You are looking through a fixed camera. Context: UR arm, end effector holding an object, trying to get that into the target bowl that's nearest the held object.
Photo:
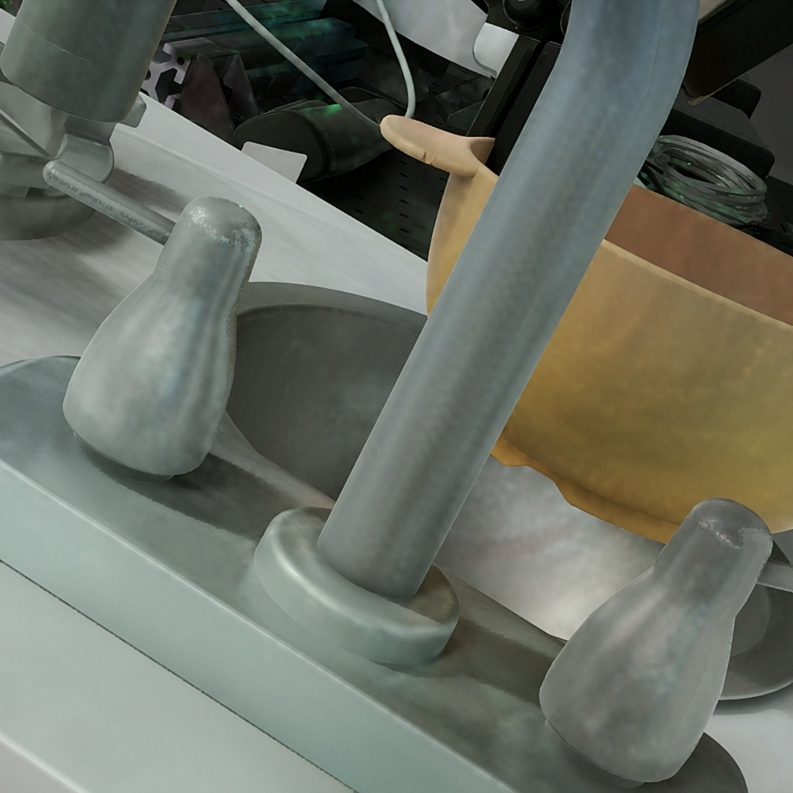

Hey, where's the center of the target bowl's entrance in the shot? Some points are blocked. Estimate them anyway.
[496, 468]

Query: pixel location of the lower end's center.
[599, 472]

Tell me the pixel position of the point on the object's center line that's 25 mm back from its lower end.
[646, 376]

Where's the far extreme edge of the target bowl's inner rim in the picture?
[550, 383]

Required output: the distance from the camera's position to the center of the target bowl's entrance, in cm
46.8 cm

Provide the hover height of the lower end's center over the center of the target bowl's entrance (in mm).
10.6

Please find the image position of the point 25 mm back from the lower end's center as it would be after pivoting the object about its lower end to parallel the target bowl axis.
[650, 382]

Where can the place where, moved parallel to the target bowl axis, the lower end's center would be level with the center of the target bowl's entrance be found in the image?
[578, 510]

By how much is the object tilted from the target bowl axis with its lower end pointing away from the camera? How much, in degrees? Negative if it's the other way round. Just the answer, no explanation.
-6

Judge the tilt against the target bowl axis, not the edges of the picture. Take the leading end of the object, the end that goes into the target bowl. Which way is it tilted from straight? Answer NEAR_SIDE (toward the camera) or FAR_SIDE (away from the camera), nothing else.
NEAR_SIDE

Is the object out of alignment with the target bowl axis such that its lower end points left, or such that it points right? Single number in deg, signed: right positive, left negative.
3

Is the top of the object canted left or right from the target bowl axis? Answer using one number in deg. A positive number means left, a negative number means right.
3
